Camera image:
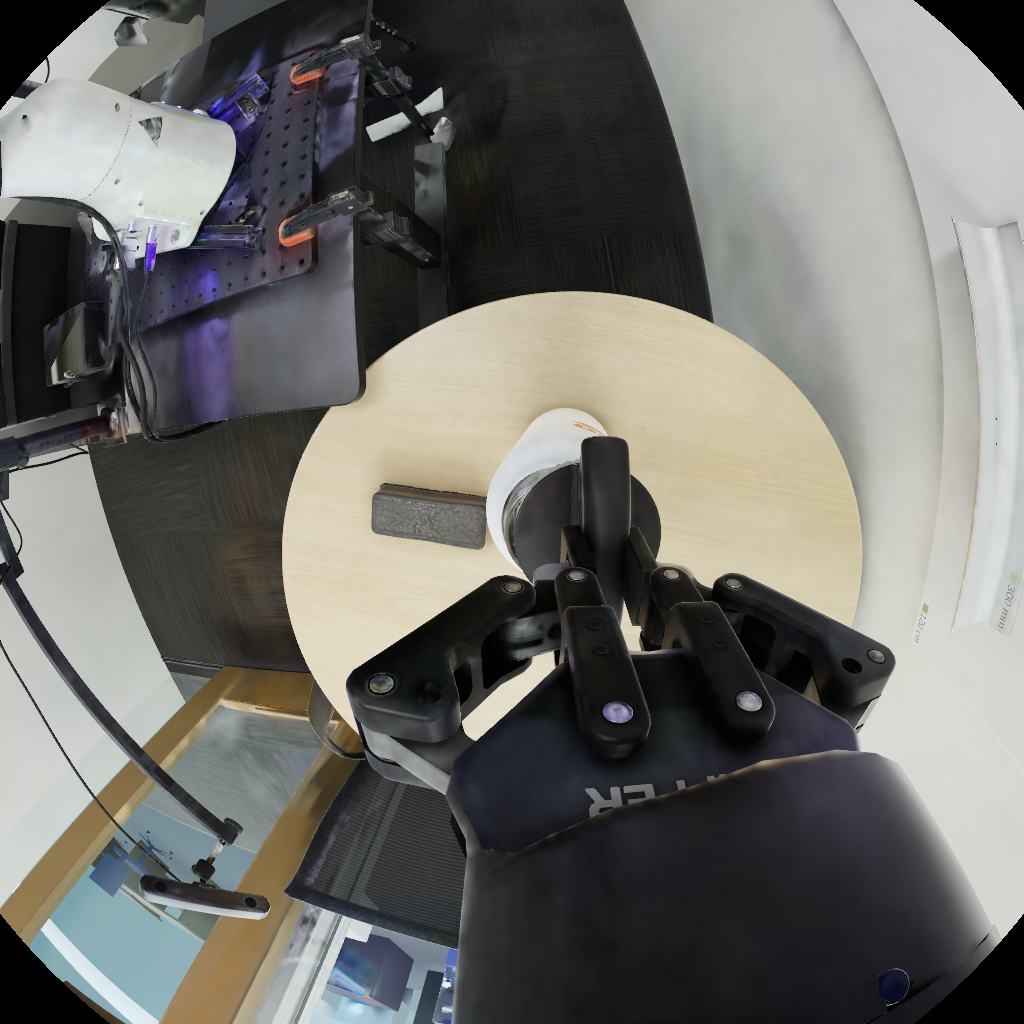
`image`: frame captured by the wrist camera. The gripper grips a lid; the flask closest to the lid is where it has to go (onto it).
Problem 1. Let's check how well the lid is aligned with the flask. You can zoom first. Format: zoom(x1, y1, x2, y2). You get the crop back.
zoom(460, 370, 730, 640)
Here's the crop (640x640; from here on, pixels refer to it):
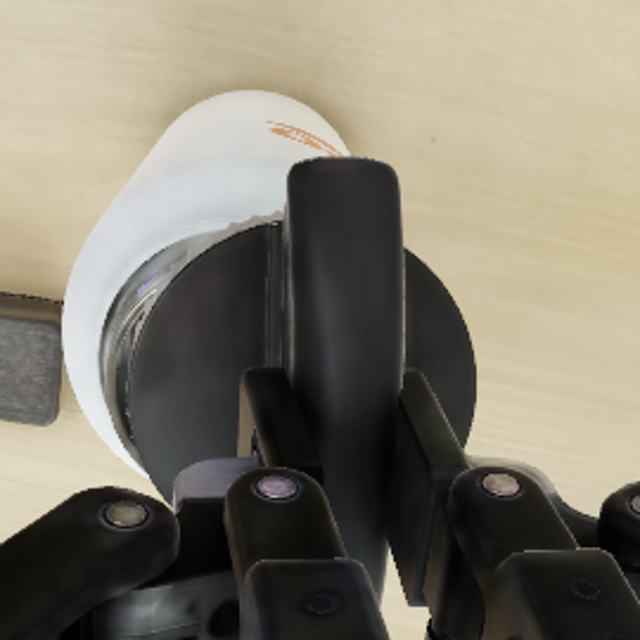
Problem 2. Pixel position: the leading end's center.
(293, 374)
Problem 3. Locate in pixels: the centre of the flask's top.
(237, 390)
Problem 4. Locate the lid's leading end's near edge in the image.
(291, 209)
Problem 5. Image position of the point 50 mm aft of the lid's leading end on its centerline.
(330, 443)
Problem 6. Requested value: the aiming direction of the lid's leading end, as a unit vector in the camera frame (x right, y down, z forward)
[0.03, -0.19, 0.98]
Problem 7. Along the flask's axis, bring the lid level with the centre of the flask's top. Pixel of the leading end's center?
(292, 364)
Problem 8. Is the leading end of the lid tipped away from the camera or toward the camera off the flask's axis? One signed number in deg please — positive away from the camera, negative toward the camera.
7
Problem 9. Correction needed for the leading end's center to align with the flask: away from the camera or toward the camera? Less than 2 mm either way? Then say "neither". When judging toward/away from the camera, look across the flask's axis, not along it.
away
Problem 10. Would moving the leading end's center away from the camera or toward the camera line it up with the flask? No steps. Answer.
away
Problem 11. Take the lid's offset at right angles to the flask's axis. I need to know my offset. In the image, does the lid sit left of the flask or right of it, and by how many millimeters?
Right of it, 12 mm
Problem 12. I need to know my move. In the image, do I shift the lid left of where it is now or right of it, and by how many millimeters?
Left of it, 12 mm
